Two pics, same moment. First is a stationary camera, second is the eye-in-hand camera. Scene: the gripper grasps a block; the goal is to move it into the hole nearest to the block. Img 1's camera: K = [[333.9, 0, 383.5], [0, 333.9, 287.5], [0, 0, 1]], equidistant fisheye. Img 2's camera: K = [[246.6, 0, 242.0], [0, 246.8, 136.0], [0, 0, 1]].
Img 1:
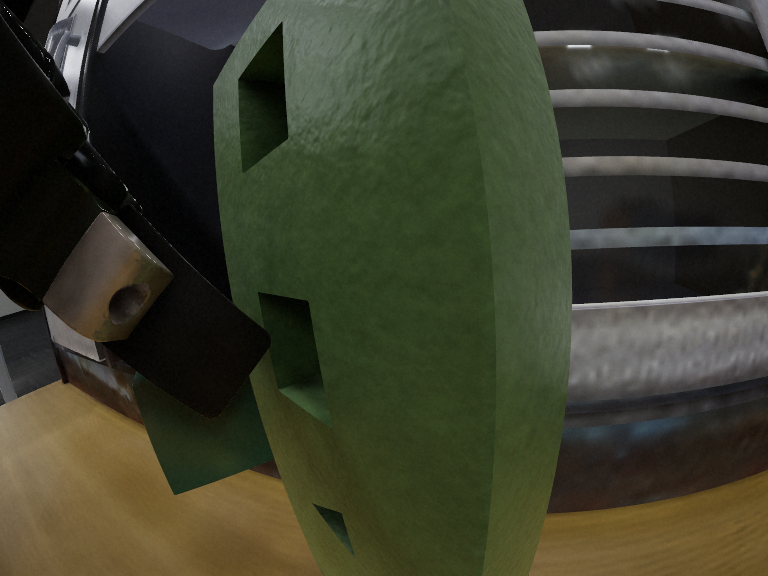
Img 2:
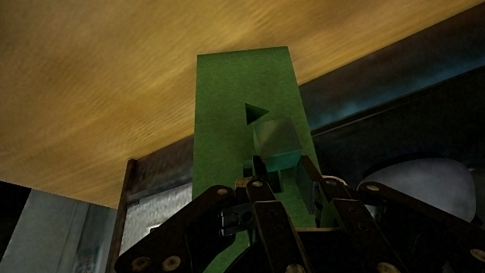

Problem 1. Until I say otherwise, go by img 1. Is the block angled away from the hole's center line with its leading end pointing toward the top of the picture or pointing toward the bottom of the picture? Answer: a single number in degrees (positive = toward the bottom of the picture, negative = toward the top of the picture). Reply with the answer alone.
1

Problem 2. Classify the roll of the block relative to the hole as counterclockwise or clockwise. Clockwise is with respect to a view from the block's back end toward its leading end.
counterclockwise

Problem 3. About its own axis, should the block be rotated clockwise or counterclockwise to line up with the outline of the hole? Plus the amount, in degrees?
clockwise, 8°

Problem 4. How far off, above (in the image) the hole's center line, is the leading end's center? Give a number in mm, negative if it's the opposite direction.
-6

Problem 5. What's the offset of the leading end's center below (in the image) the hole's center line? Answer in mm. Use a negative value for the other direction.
6

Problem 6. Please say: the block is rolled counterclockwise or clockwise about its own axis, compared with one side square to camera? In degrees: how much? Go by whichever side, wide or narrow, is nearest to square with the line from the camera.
clockwise, 16°

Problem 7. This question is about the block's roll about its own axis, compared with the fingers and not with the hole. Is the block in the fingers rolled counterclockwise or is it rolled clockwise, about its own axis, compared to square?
counterclockwise

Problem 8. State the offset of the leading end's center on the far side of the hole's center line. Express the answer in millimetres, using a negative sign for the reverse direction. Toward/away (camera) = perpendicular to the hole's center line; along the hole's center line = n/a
14

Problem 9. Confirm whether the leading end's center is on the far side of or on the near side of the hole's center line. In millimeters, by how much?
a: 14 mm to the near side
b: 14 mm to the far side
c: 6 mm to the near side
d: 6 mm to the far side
b

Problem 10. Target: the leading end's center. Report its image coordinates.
(243,398)

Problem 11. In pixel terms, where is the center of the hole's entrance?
(289,355)

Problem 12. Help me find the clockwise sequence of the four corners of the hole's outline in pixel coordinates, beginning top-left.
(257,291), (308,300), (333,429), (278,390)

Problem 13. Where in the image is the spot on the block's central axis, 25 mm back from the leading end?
(151,426)

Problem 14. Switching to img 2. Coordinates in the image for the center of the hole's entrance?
(261,175)

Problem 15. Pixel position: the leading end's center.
(274,154)

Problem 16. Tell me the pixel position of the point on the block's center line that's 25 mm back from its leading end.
(277,136)

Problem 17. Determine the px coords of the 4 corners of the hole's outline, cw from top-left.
(241,160), (278,157), (283,192), (244,196)

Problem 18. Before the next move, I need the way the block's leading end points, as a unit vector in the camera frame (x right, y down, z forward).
[0.05, 0.51, 0.86]

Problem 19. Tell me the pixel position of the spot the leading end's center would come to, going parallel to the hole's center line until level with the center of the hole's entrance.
(274,160)

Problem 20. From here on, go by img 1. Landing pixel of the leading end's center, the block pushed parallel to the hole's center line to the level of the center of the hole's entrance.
(281,385)

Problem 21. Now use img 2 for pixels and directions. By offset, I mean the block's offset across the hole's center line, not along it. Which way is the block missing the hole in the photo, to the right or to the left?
It's missing it to the right.

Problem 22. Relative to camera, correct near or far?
Near

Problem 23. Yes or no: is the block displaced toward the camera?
No
